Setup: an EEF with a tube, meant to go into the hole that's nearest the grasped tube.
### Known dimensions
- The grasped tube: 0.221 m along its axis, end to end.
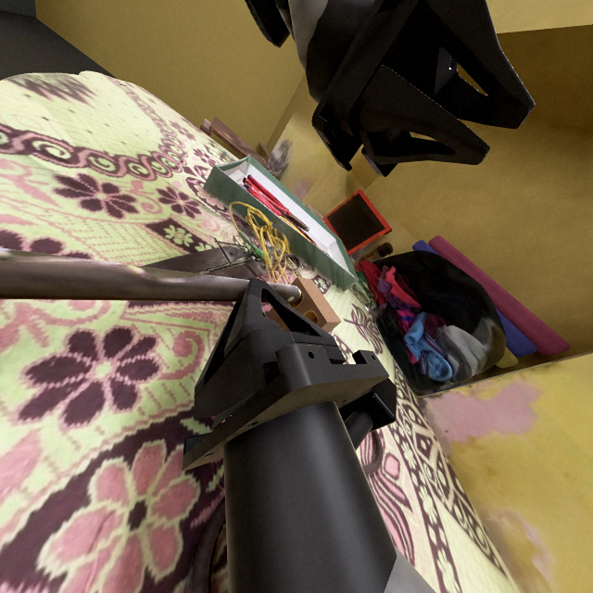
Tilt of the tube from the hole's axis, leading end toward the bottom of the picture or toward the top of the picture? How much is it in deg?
up, 3 degrees
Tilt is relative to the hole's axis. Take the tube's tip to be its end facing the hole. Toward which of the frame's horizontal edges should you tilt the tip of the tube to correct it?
Toward the bottom edge
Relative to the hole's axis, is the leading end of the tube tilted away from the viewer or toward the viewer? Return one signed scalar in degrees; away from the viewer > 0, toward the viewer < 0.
+5
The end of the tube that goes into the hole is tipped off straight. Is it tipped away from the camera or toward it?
away
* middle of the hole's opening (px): (295, 298)
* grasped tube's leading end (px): (294, 294)
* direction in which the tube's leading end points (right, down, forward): [0.61, 0.03, 0.79]
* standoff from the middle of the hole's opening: 2.1 mm
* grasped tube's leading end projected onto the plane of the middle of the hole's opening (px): (296, 294)
